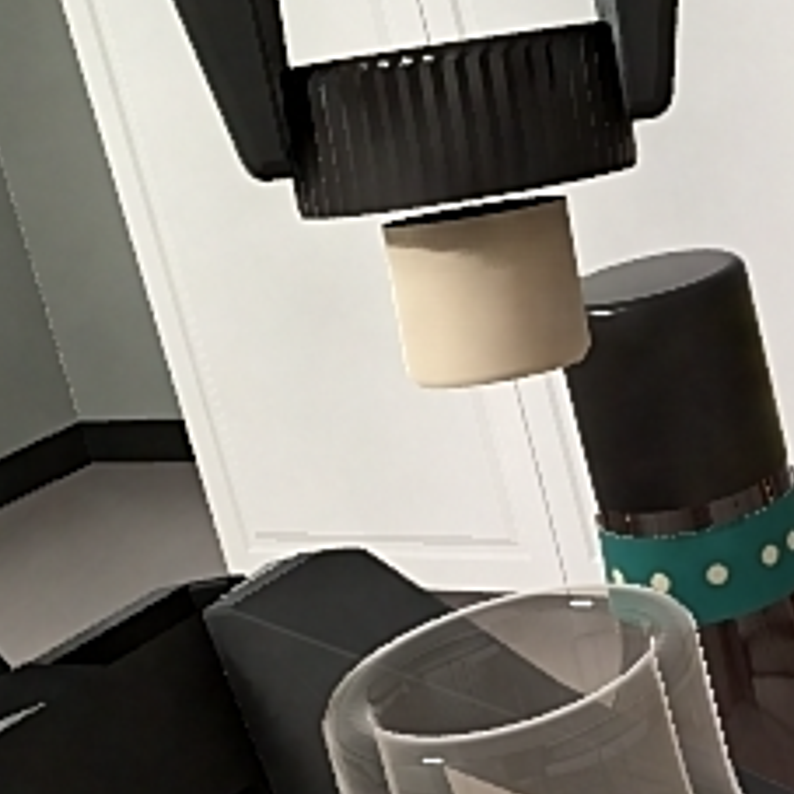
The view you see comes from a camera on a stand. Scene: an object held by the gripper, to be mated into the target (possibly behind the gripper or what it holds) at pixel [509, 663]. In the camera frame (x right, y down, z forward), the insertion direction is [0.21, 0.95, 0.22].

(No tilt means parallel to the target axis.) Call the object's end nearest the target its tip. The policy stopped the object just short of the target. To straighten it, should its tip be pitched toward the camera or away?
Its tip should be pitched away from the camera.

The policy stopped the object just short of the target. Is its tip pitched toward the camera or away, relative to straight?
Its tip is pitched toward the camera.

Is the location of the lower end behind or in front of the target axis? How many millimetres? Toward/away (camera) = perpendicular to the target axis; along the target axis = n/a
Behind, 14 mm

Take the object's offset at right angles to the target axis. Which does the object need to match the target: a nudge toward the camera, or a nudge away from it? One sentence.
It needs a nudge toward the camera.

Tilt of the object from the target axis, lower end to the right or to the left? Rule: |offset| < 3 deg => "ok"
Left

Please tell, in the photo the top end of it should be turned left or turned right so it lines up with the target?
left
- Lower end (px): (501, 369)
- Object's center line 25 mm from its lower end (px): (451, 72)
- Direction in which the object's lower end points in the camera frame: [0.15, 0.98, 0.11]
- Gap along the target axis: 20 mm
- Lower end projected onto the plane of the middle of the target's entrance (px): (556, 587)
